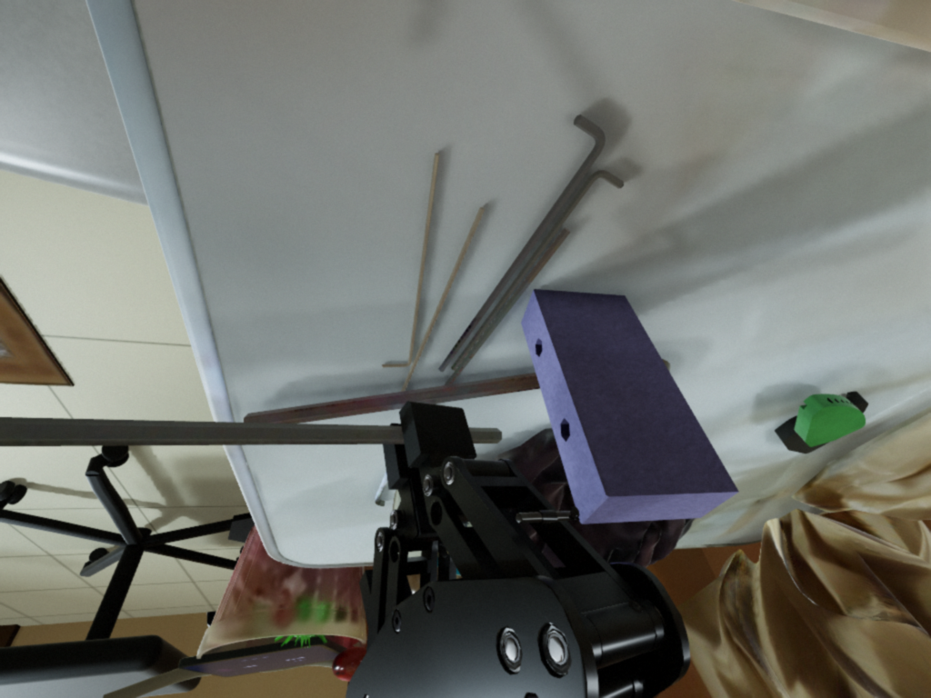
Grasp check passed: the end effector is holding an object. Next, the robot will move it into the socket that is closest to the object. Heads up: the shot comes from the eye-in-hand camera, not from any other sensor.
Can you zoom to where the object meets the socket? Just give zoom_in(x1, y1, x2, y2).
zoom_in(430, 350, 590, 510)
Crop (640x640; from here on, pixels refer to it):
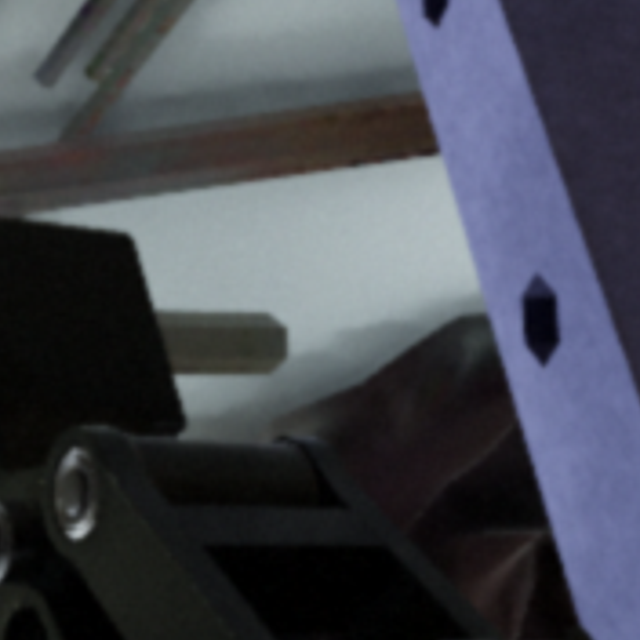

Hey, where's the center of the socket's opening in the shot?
(540, 319)

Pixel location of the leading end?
(273, 343)

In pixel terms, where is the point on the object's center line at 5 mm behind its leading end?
(228, 343)

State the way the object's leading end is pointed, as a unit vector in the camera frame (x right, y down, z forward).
[0.80, 0.13, 0.58]

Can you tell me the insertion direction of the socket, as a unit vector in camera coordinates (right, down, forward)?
[0.98, 0.04, 0.20]

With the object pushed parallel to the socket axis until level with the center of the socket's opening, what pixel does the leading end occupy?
(542, 342)

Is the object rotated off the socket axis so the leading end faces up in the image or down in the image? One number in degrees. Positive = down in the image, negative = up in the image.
1

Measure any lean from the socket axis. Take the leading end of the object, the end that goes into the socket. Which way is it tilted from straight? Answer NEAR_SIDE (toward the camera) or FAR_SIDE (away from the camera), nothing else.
FAR_SIDE

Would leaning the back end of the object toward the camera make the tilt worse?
Yes

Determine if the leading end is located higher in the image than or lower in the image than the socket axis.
Lower

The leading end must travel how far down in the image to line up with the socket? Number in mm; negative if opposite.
-2.0

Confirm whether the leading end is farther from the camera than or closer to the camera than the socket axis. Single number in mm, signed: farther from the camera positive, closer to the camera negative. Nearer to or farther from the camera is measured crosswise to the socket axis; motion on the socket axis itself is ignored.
-0.3
